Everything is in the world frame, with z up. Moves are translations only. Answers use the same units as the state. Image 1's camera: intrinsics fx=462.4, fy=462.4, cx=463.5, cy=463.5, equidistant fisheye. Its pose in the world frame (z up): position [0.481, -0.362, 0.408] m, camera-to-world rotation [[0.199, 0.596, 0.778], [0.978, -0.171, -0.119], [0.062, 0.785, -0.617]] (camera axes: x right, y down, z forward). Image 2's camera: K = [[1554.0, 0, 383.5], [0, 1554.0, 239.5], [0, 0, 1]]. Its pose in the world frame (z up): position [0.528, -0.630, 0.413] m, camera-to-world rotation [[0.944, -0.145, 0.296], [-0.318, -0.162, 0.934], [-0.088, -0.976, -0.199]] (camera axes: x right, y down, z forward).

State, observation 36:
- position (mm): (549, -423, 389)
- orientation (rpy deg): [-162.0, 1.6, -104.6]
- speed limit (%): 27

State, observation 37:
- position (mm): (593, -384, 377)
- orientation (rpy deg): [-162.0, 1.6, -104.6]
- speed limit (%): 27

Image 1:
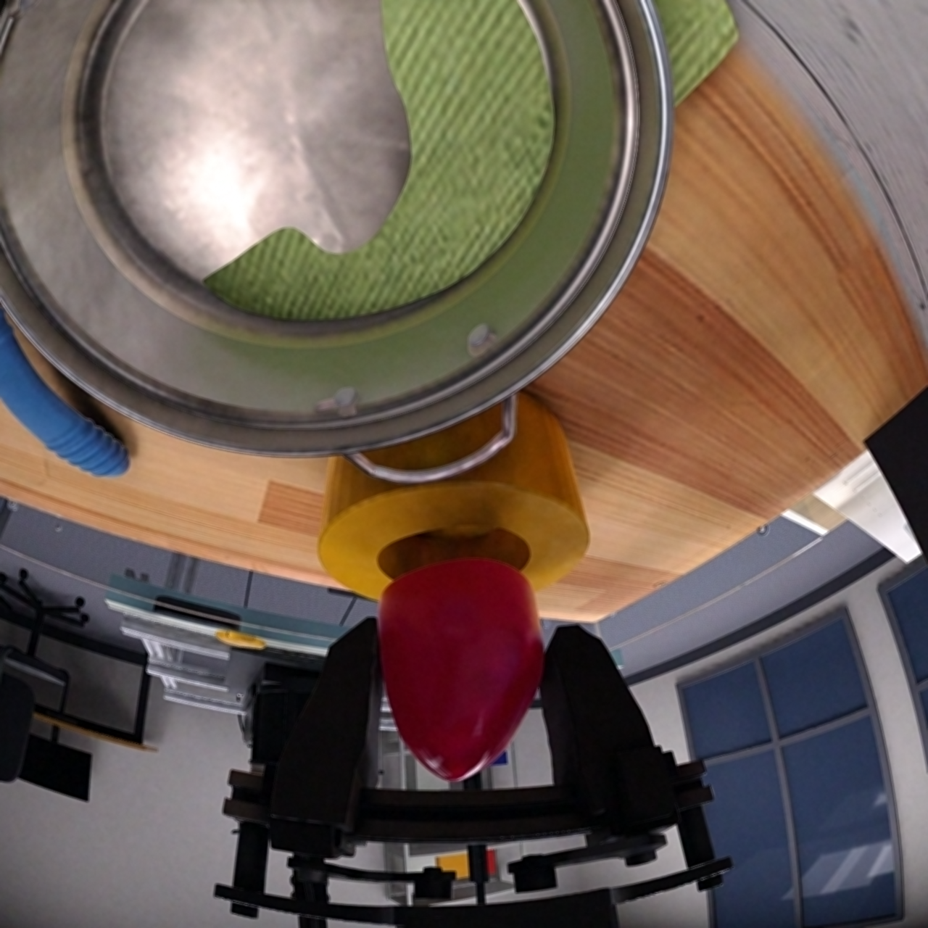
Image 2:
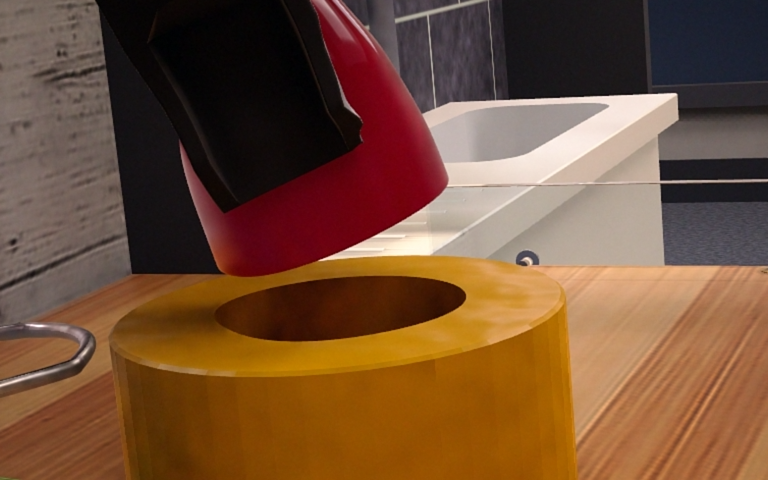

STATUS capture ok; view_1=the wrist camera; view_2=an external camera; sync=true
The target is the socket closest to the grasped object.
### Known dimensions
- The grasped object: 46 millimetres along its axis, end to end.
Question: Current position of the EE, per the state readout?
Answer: (593, -384, 377)
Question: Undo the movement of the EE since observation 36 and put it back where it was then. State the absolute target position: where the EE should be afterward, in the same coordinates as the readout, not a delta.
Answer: (549, -423, 389)
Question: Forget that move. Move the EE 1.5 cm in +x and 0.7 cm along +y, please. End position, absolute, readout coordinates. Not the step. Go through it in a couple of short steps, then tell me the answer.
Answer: Now at (593, -384, 377)
Move by (15, 7, 0)
x: 593 + 15 = 608
y: -384 + 7 = -377
z: 377 + 0 = 377
Final answer: (608, -377, 377)
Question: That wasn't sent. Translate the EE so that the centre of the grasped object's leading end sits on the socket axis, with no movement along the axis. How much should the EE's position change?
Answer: (0, 0, 0)
